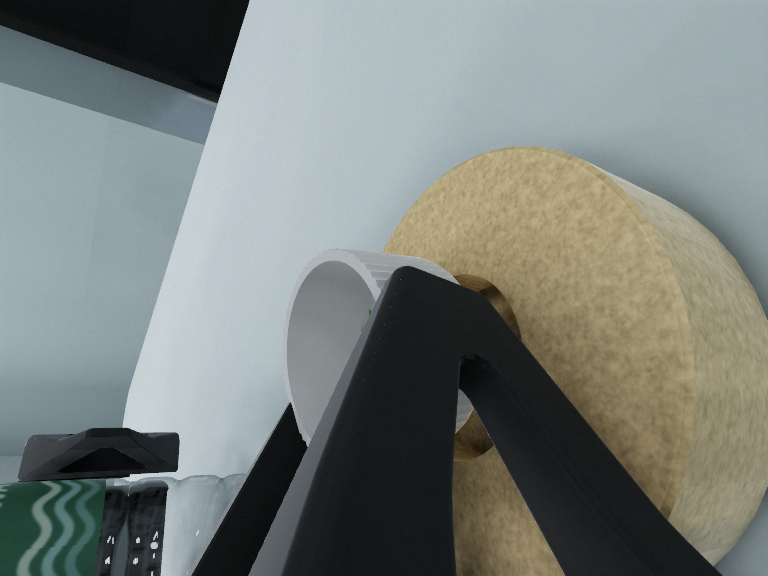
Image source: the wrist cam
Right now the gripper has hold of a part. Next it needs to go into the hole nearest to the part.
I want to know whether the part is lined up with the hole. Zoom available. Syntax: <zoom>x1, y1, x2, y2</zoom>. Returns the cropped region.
<zoom>260, 170, 610, 520</zoom>
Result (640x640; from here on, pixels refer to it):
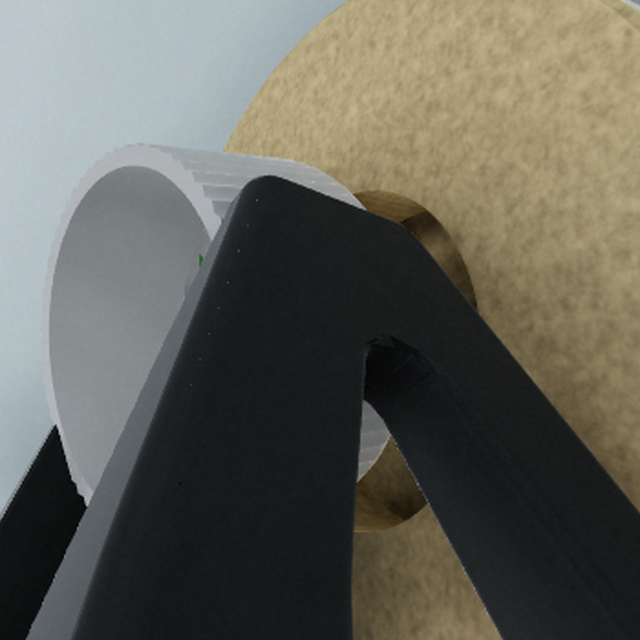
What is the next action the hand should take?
Swing the part's rear end 8° toward the top of the picture and 6° to the far side, pivoting on its leading end. Shift the part 1.6 mm toward the bottom of the picture. Then guide it straight in.
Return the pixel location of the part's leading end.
(286, 329)
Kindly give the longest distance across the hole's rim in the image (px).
342 px
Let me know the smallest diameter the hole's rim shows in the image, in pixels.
222 px
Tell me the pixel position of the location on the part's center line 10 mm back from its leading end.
(197, 335)
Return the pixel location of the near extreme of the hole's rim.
(481, 370)
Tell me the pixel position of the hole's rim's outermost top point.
(366, 190)
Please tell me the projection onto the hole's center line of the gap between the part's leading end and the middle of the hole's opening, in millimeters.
8.2 mm
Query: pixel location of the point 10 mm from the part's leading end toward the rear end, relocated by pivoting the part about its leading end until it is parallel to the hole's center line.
(191, 318)
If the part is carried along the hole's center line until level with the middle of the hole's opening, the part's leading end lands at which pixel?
(355, 337)
